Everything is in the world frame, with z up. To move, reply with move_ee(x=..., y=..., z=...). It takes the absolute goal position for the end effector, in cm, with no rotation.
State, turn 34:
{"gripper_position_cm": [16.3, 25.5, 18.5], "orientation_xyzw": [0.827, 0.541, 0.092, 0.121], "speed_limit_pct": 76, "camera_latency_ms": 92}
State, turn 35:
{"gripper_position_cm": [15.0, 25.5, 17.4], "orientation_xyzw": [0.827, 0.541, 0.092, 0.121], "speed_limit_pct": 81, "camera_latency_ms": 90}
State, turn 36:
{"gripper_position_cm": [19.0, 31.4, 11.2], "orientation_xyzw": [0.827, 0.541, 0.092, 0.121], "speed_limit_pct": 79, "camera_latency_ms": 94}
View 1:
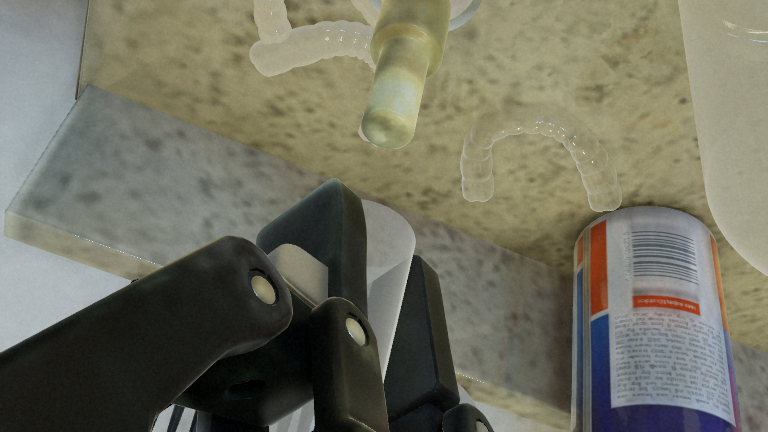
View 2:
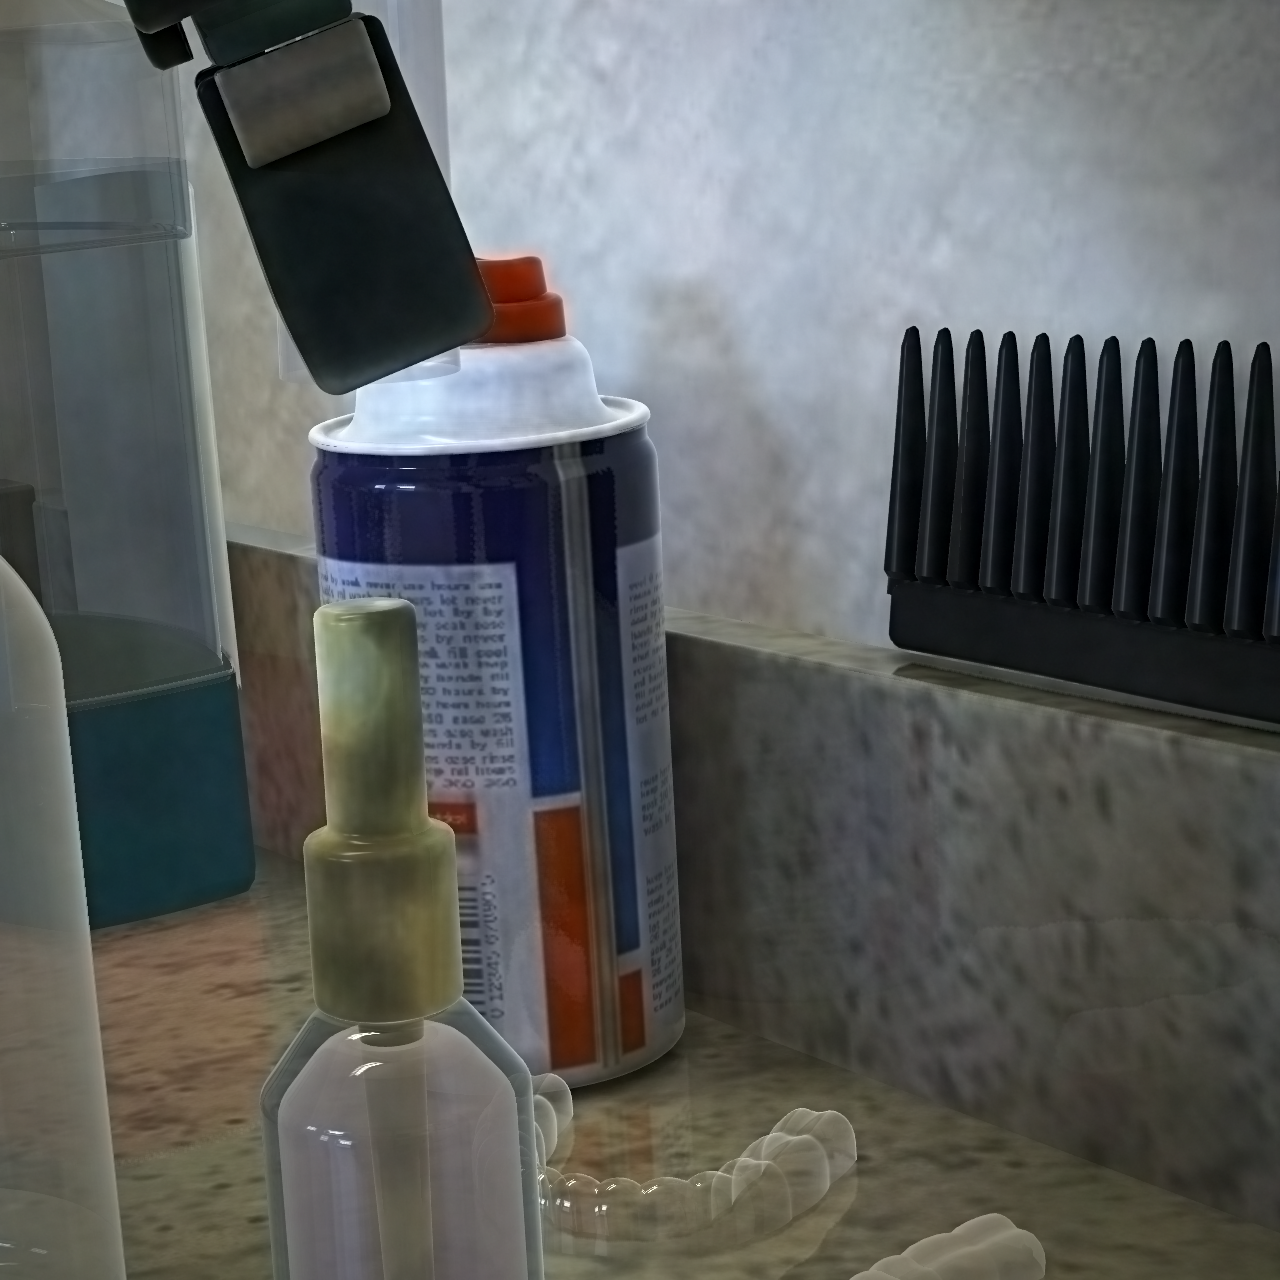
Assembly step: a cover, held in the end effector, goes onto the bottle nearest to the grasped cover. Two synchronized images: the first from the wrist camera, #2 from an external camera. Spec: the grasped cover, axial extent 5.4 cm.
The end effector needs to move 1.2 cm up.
move_ee(x=19.0, y=31.4, z=12.4)

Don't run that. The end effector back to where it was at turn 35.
move_ee(x=15.0, y=25.5, z=17.4)

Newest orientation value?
[0.827, 0.541, 0.092, 0.121]
